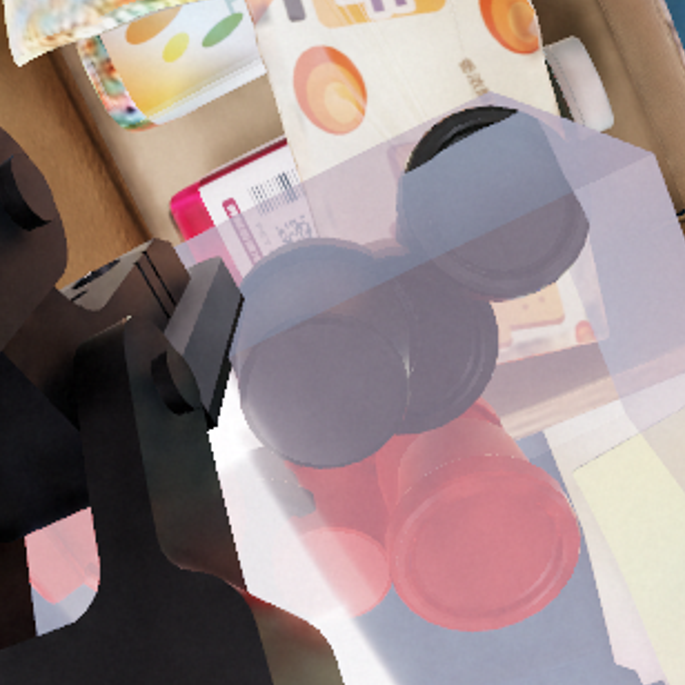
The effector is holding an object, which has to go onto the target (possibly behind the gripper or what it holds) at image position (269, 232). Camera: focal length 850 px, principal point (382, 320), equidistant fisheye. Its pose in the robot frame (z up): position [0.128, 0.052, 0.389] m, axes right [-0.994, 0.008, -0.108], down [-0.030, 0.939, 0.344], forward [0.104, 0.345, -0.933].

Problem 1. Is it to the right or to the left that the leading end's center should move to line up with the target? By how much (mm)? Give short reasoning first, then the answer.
Leading end at (333, 373), target at (269, 232)
Gap along the axis ≈ 161.1 mm
Pushed straight on, it lands at (400, 206)
Its miss has a component of 132.5 px to the right
Scale that way ≈ 2.5 px/mm
Offset = 132.5 / 2.5 = 53.0 mm
=> Left, 53.0 mm

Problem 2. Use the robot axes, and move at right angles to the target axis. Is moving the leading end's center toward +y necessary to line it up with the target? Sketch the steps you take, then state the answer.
Move to the right ≈ -52.9 mm, along [-1.00, 0.01, 0.00]
Move toward the bottom of the picture ≈ 11.6 mm, along [0.01, 1.00, 0.00]
y: -52.9 × 0.01 + 11.6 × 1.0 = 11.1 mm
=> Yes

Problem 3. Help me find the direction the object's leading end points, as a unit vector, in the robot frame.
[0.18, 0.01, -0.98]

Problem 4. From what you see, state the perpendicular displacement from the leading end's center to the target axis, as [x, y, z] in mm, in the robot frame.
[53.0, 11.2, 0.0]

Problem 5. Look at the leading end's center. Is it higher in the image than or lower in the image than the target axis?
Higher

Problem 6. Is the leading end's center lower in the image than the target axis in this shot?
No

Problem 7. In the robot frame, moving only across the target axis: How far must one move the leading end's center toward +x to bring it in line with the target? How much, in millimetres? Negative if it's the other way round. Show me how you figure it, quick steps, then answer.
Move to the right ≈ -52.9 mm, along [-1.00, 0.01, 0.00]
Move toward the bottom of the picture ≈ 11.6 mm, along [0.01, 1.00, 0.00]
x: -52.9 × -1.0 + 11.6 × 0.01 = 53.0 mm
=> 53.0
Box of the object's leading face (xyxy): [26, 90, 624, 598]
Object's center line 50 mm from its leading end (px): (340, 498)
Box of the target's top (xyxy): [175, 140, 352, 313]
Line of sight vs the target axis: 20°
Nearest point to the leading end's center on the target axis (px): (108, 408)
